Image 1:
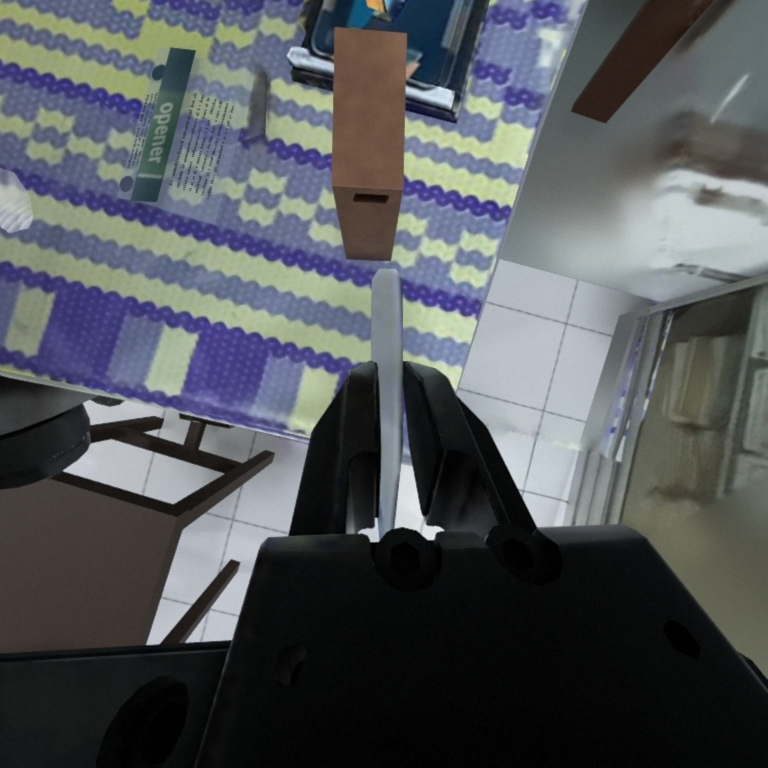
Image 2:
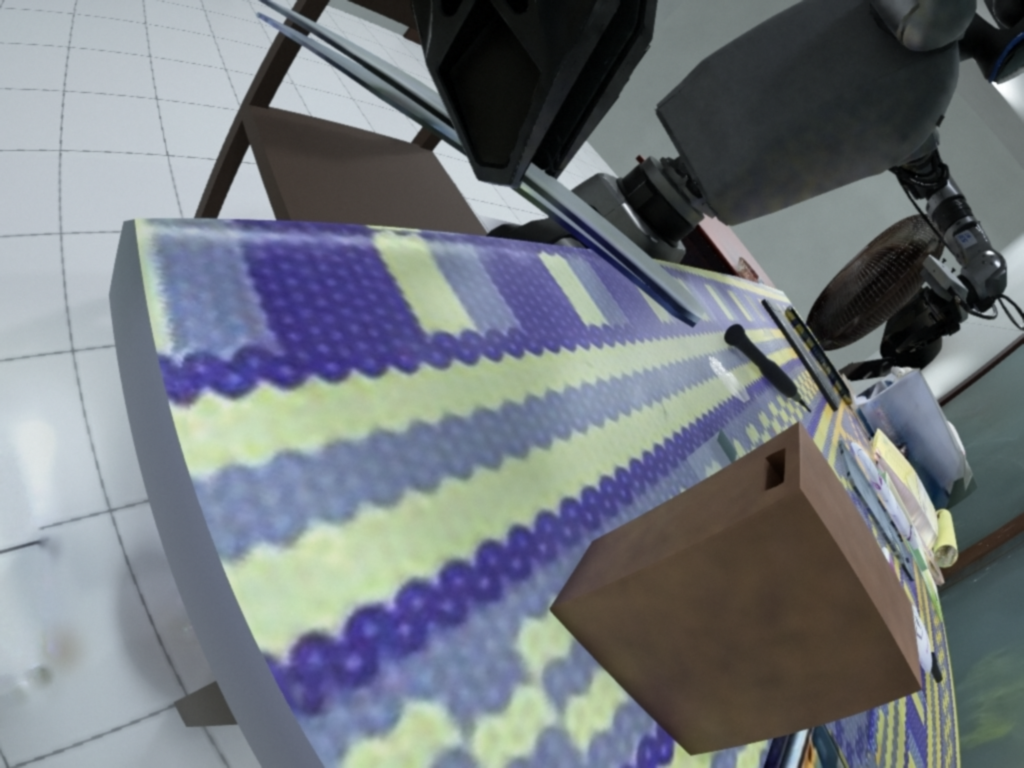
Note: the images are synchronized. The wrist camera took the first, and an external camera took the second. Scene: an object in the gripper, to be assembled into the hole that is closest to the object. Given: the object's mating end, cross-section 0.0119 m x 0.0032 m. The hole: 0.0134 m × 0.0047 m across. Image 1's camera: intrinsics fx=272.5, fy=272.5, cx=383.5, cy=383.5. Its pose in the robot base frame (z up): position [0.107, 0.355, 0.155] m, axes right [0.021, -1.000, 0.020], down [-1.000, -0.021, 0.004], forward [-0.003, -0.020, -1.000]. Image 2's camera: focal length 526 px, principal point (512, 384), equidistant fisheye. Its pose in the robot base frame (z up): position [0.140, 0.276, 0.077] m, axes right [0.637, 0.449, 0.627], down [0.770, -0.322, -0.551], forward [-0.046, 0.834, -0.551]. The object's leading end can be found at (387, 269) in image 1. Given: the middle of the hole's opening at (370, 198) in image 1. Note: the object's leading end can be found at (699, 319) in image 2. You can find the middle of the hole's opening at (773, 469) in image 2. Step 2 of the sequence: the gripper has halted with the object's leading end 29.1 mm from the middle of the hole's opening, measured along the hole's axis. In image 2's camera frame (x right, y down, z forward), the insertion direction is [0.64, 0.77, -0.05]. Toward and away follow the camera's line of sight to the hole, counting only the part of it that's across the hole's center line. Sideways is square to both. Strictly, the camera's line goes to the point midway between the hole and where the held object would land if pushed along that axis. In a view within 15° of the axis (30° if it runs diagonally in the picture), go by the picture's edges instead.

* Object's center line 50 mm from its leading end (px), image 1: (386, 407)
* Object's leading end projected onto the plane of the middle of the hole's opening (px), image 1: (388, 186)

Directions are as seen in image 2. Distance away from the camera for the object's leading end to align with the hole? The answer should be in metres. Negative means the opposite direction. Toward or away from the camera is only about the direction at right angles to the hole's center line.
+0.008

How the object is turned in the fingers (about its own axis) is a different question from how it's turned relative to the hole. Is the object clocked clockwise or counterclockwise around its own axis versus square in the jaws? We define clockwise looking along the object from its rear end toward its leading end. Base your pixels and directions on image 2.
Counterclockwise
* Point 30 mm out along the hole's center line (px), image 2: (669, 331)

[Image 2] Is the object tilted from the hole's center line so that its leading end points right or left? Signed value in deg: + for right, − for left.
+9
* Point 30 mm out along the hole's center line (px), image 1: (369, 278)
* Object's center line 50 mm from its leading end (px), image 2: (455, 126)
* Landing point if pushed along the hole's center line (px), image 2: (808, 466)
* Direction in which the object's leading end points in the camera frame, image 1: [0.00, -0.99, -0.17]
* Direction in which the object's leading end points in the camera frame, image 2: [0.74, 0.66, -0.12]

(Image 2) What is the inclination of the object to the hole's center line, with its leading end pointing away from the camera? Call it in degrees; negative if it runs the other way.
-1

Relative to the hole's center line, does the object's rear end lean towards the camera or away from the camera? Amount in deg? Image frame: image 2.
Away, 1°
